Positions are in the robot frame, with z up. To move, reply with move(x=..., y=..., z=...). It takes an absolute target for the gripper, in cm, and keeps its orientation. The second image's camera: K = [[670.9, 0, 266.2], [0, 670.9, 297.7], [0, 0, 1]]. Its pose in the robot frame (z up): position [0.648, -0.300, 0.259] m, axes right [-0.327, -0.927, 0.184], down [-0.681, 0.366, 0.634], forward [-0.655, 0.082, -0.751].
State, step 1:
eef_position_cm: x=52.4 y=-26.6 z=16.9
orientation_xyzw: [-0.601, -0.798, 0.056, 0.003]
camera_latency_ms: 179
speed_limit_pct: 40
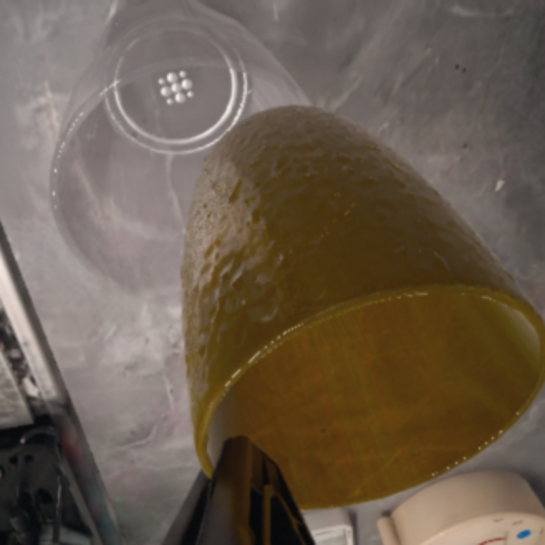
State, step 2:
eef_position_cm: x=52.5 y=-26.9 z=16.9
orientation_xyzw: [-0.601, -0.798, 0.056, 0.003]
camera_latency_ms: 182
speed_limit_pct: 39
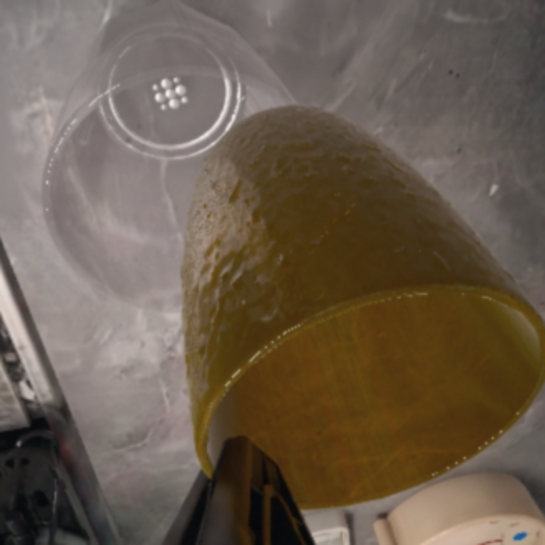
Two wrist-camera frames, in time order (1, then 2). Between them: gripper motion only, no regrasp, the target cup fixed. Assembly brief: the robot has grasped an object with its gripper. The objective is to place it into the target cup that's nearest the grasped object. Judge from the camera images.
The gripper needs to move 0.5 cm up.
move(x=52.5, y=-26.9, z=17.4)
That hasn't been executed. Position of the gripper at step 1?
x=52.4 y=-26.6 z=16.9
